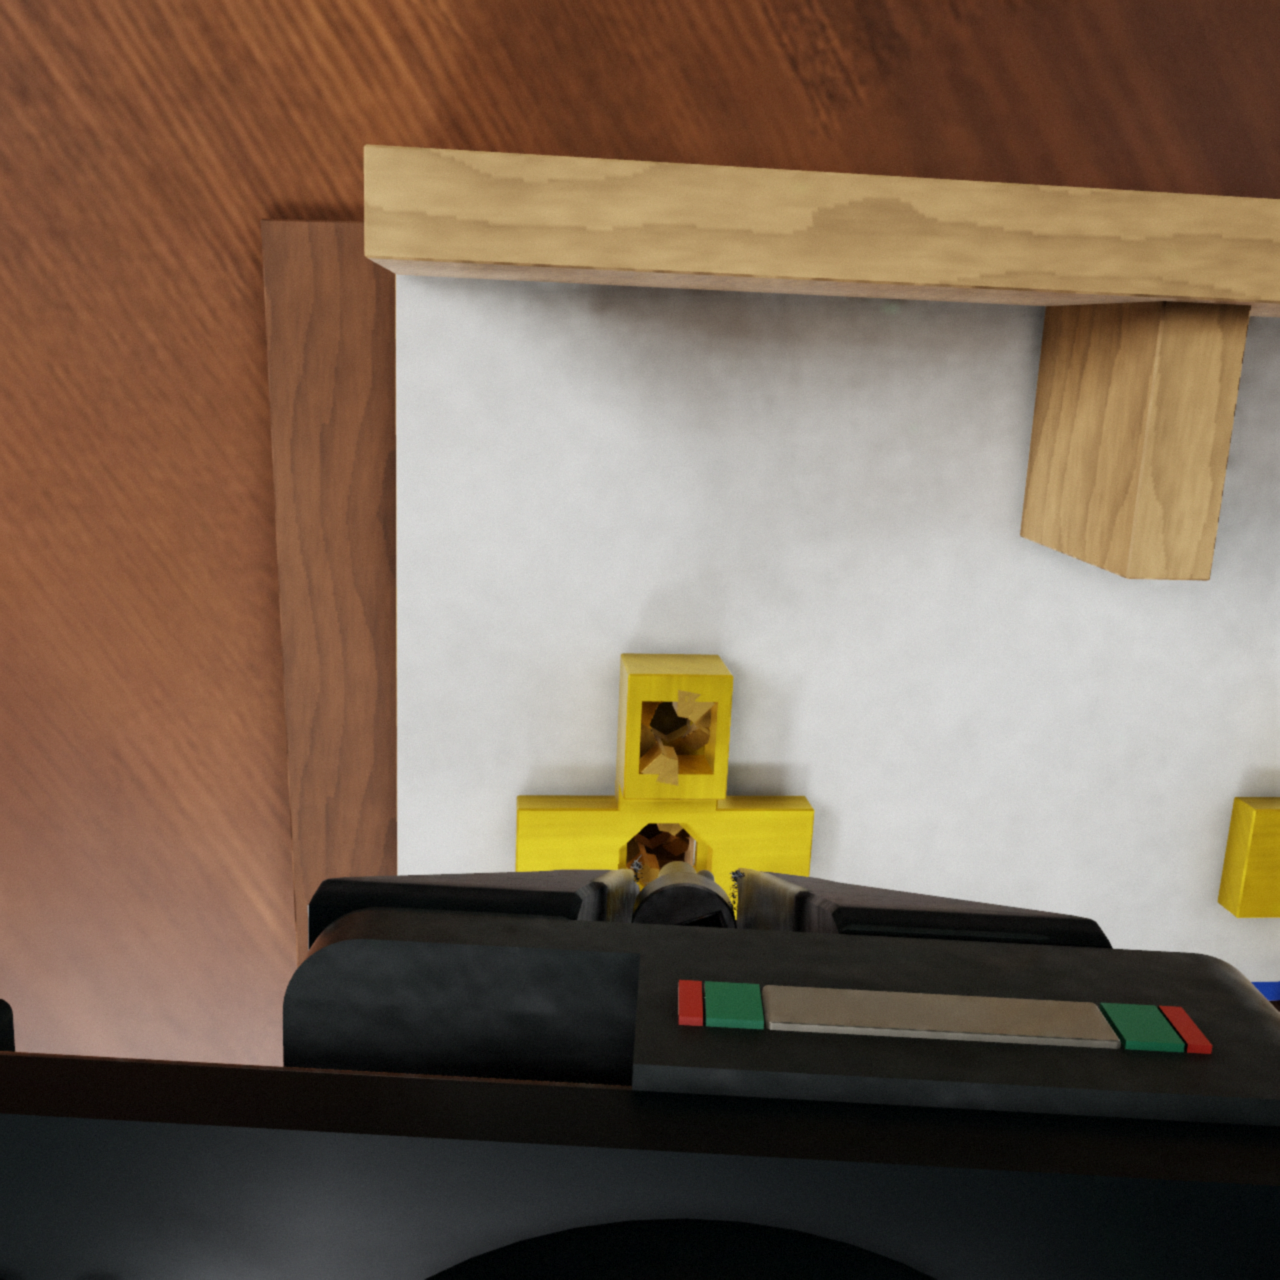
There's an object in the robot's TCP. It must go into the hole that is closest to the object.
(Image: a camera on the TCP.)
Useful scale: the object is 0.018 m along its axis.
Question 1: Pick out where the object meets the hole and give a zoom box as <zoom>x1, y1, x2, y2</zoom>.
<zoom>540, 690, 800, 950</zoom>
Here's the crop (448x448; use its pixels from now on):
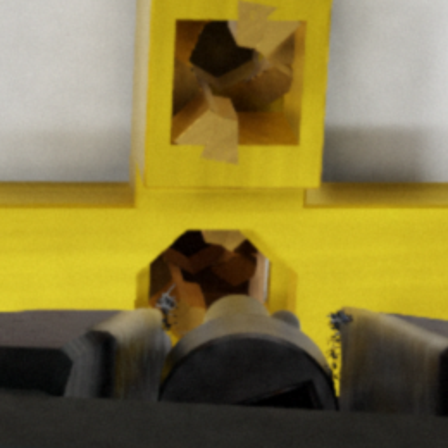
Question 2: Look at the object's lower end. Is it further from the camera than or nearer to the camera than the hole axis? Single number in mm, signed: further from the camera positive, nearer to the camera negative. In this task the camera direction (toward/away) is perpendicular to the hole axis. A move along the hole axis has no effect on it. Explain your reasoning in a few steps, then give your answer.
Leading end at [236, 319], hole at [215, 305]
Gap along the axis ≈ 15.7 mm
Pushed straight in, it lands at [213, 249]
Its miss has a component of 54.5 px nearer to the camera
Scale that way ≈ 9.89 px/mm
Offset = 54.5 / 9.89 = 5.5 mm
Answer: -5.5
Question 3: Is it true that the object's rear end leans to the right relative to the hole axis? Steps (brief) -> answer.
Leading end at [236, 319]
10 mm back along its center line: [242, 371]
If it were straight, that would be at [253, 370]
The difference has a component of 11.2 px to the left
At about 12.26 px/mm, that's 11.2 / 12.26 = 0.9 mm
Its rear end leans asin(0.9 / 10) = 5° that way, so its leading end points to the right
Answer: No
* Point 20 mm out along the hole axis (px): [246, 402]
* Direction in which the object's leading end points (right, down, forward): [-0.02, -0.25, 0.97]
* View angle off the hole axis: 25 degrees
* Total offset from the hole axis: 5.7 mm
